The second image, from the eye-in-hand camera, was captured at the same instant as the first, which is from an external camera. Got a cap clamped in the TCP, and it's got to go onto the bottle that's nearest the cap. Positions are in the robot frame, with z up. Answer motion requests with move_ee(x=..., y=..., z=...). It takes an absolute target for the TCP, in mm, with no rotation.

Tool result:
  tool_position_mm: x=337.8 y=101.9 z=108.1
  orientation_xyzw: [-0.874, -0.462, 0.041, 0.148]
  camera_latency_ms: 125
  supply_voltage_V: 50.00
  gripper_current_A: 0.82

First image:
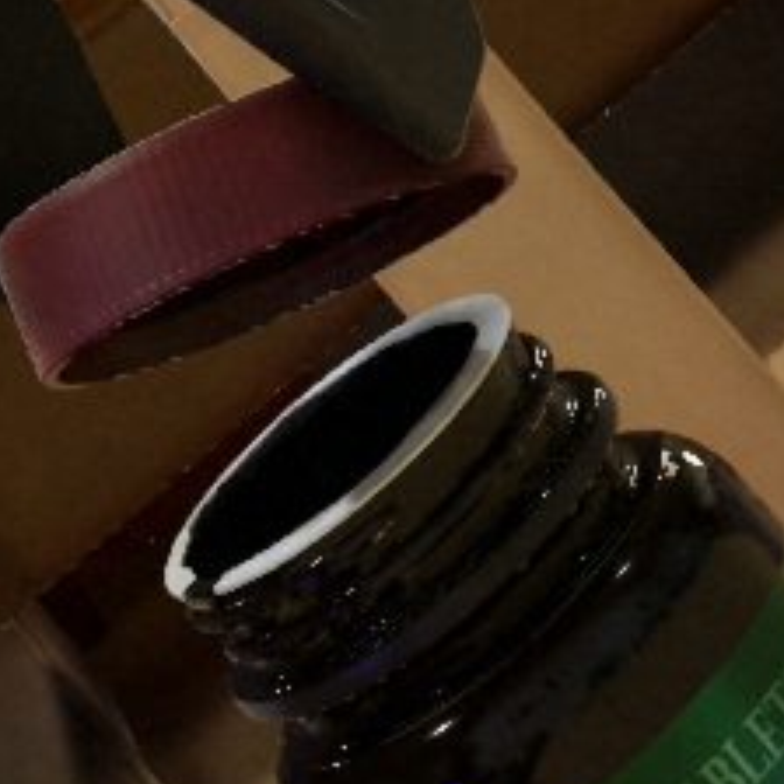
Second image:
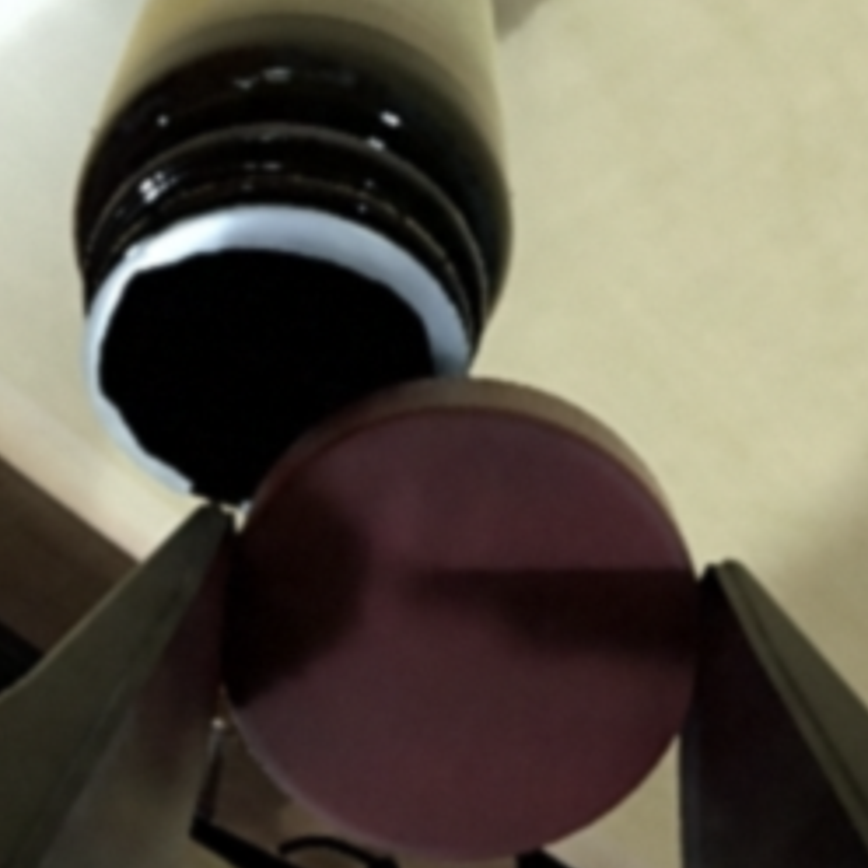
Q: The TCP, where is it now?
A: x=337.8 y=101.9 z=108.1
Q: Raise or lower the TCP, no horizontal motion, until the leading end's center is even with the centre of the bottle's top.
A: move_ee(x=337.8, y=101.9, z=90.3)
